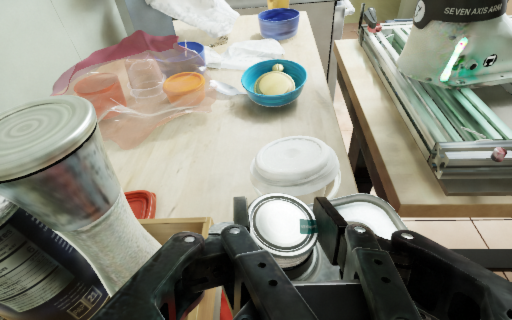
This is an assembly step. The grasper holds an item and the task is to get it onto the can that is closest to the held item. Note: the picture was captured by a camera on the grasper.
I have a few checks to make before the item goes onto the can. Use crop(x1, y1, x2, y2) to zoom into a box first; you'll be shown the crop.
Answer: crop(210, 180, 350, 320)
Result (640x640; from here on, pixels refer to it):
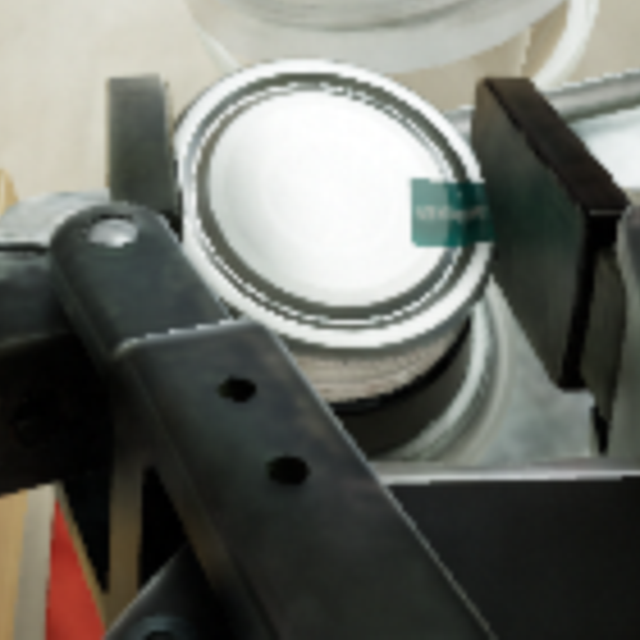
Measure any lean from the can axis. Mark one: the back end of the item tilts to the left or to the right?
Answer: right
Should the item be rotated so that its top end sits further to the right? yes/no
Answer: no
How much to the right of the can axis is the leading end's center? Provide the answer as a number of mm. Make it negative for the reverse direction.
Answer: -2.9
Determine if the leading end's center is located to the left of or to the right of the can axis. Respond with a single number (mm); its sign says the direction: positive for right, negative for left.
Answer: -2.9
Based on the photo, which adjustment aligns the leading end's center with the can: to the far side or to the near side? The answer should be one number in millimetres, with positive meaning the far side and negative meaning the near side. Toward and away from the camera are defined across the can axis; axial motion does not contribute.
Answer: 0.6
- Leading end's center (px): x=309, y=246
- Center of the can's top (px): x=332, y=280
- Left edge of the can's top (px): x=191, y=282
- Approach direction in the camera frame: [0.08, 0.73, 0.68]
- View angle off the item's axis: 33 degrees
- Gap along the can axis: 9.5 mm
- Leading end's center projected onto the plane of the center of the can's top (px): x=311, y=284
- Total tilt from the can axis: 12 degrees
